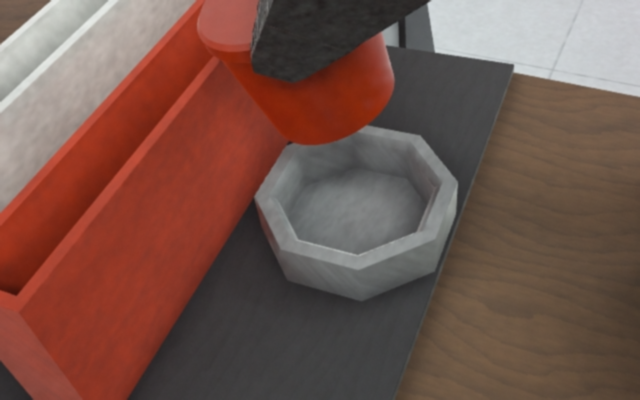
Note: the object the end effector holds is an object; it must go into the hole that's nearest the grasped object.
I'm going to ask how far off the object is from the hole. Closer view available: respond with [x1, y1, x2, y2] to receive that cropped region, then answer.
[200, 30, 520, 350]
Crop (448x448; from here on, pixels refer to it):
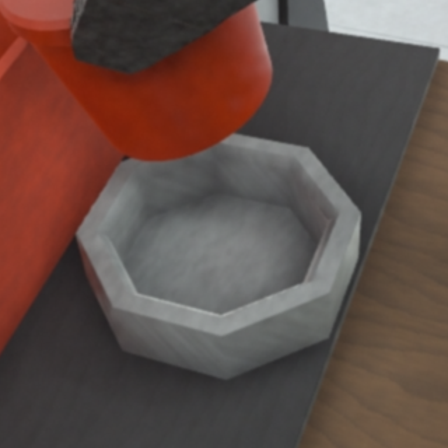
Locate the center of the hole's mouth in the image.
[216, 222]
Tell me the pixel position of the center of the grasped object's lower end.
[187, 96]
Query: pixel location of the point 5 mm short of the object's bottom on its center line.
[176, 75]
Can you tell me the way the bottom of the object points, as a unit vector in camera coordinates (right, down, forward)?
[0.38, 0.62, 0.68]
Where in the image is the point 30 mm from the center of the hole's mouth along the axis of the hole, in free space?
[205, 108]
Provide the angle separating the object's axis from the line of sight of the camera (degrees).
53.6°
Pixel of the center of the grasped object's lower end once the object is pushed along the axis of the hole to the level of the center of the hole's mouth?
[201, 225]
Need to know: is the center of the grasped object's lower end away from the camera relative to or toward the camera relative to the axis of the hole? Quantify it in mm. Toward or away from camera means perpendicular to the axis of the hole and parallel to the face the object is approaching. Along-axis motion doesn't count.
toward, 0.5 mm
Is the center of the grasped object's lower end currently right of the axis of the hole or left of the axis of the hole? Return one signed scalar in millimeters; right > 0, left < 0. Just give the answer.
-3.0
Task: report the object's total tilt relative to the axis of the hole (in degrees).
16.7°
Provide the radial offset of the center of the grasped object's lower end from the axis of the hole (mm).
3.1 mm
